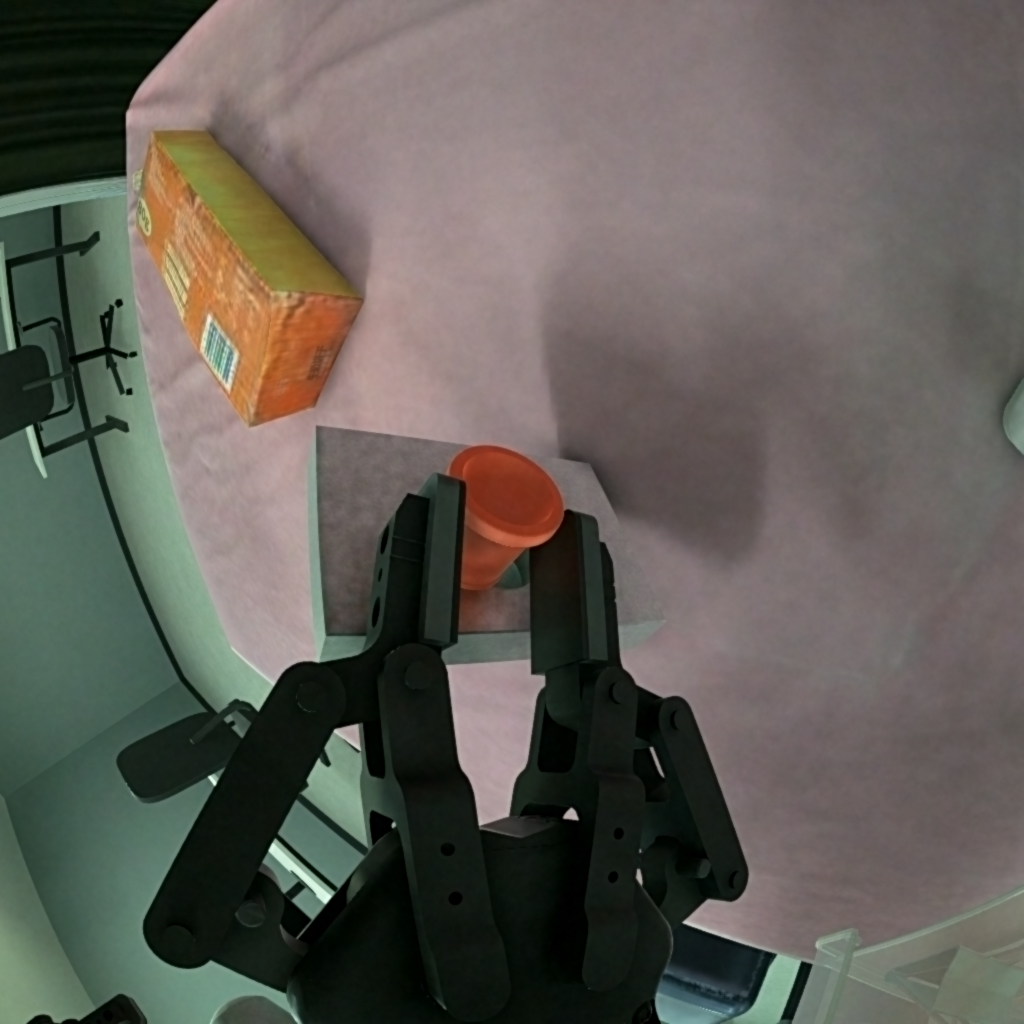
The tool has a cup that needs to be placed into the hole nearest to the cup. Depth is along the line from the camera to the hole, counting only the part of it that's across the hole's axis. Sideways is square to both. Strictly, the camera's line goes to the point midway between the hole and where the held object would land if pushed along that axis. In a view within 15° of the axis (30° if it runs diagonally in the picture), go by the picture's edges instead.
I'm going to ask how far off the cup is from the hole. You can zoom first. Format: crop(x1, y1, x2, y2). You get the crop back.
crop(330, 410, 600, 680)
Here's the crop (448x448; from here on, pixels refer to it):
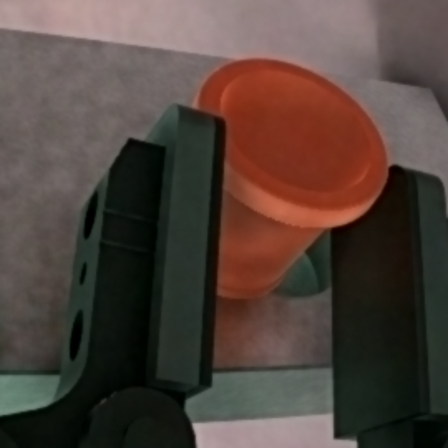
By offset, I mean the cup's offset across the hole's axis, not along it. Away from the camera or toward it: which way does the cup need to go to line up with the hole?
away
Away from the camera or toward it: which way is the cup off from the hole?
toward
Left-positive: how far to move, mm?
-6.1 mm
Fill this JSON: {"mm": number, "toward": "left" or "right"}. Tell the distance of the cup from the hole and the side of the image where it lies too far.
{"mm": 6.1, "toward": "left"}
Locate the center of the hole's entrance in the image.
x=277, y=233
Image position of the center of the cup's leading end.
x=227, y=247
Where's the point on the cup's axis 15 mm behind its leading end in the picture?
x=260, y=191
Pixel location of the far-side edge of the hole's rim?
x=302, y=190
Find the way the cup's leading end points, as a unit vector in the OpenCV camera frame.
[-0.40, 0.64, 0.65]
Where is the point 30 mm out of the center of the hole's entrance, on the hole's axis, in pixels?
x=352, y=117
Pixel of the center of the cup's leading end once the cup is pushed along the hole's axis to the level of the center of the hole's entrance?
x=223, y=253
